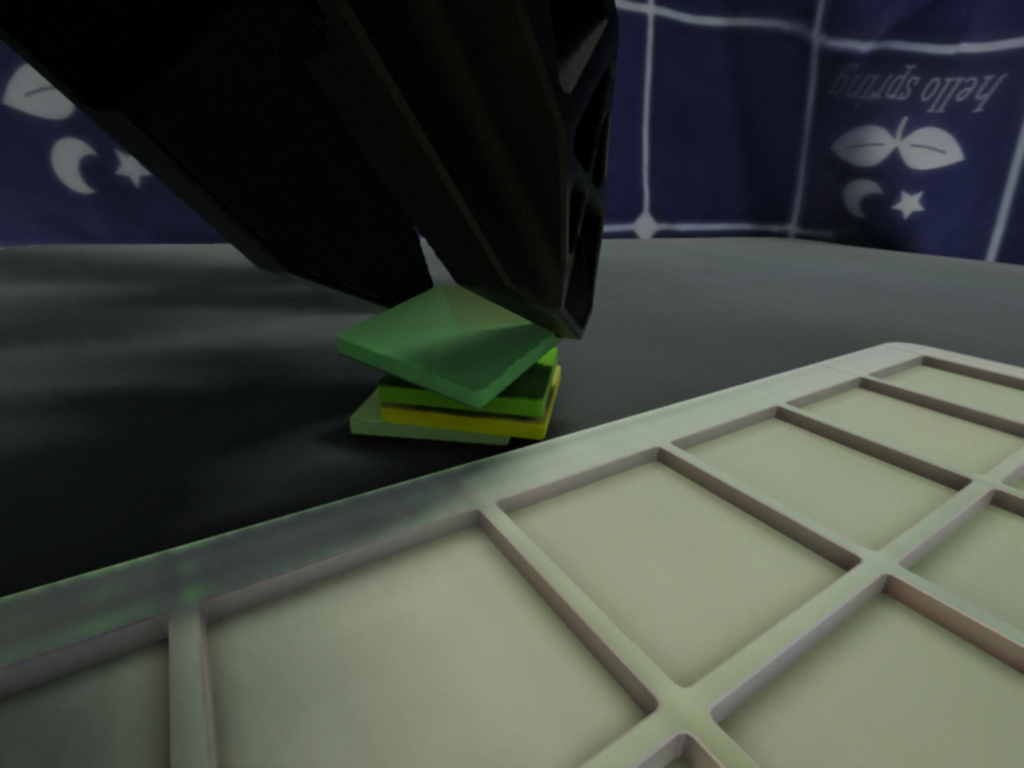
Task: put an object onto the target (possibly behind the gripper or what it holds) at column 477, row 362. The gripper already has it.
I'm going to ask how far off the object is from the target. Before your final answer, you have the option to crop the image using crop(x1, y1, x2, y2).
crop(120, 80, 620, 580)
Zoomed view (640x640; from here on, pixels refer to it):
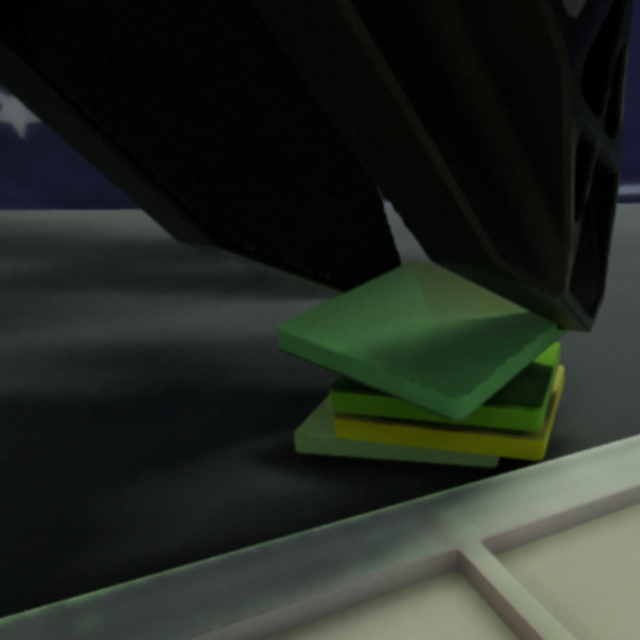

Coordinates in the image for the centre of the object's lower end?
(432, 338)

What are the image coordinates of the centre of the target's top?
(457, 361)

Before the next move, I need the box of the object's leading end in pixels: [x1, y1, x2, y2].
[276, 279, 572, 425]

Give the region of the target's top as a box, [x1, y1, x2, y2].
[325, 328, 562, 408]

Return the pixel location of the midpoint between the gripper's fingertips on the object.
(480, 316)

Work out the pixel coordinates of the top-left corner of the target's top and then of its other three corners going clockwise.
(325, 387), (395, 328), (562, 341), (542, 408)

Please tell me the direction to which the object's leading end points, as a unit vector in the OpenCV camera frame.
[-0.05, 0.84, 0.54]

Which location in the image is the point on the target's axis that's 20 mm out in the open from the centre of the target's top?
(458, 214)

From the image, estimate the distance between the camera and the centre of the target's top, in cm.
9.0 cm

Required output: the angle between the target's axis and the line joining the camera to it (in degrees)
71

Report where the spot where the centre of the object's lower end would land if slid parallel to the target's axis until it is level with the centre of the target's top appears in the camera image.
(432, 377)

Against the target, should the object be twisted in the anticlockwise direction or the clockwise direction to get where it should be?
anticlockwise

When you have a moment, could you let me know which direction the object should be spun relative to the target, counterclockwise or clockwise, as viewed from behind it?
Counterclockwise

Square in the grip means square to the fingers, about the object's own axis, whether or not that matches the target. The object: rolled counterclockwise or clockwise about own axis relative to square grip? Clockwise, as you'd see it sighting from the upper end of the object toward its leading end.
Counterclockwise

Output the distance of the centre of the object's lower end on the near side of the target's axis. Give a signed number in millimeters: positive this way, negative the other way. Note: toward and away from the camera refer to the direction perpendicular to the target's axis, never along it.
6

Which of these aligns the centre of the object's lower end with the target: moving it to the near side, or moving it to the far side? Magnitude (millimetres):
6 mm to the far side

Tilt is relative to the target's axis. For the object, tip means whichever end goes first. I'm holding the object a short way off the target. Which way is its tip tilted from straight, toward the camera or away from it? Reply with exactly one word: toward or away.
away

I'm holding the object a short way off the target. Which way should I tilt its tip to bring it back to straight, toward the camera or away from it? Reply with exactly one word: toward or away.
toward

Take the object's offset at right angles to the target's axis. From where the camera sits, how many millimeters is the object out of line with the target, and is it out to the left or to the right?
3 mm, to the left

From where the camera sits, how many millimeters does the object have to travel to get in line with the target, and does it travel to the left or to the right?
3 mm, to the right
